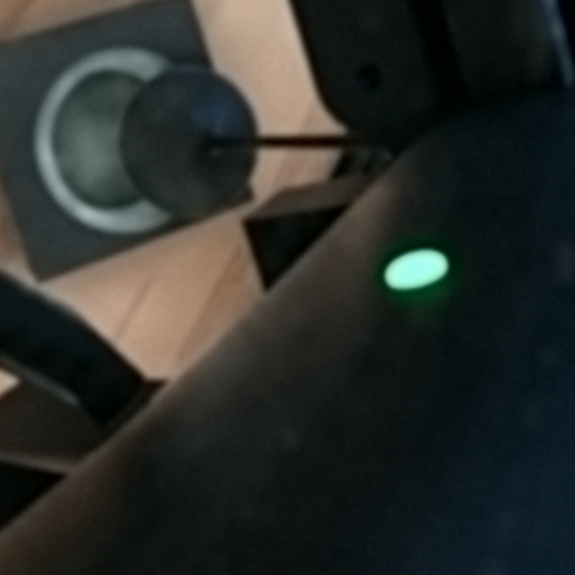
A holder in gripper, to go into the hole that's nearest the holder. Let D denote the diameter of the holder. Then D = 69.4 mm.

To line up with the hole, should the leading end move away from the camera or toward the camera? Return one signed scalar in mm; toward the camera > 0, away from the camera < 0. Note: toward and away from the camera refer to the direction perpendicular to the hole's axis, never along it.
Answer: 26.6
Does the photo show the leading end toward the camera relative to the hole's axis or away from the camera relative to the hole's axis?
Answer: Away
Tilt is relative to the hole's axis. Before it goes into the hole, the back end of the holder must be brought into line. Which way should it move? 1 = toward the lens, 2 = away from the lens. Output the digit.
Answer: 1
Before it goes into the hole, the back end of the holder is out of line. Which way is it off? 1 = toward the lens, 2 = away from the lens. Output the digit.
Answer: 2
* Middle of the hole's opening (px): x=127, y=140
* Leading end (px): x=189, y=141
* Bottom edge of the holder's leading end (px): x=187, y=216
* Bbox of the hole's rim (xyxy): [50, 63, 199, 217]
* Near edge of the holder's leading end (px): x=116, y=139
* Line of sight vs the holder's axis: 22°
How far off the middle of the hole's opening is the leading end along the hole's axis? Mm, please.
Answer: Unclear from nearly end-on: probably 0 to 18 mm. A look from the side would help.
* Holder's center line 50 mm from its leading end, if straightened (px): x=230, y=142
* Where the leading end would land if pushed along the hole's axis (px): x=181, y=141
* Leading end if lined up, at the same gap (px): x=133, y=140
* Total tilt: 3°
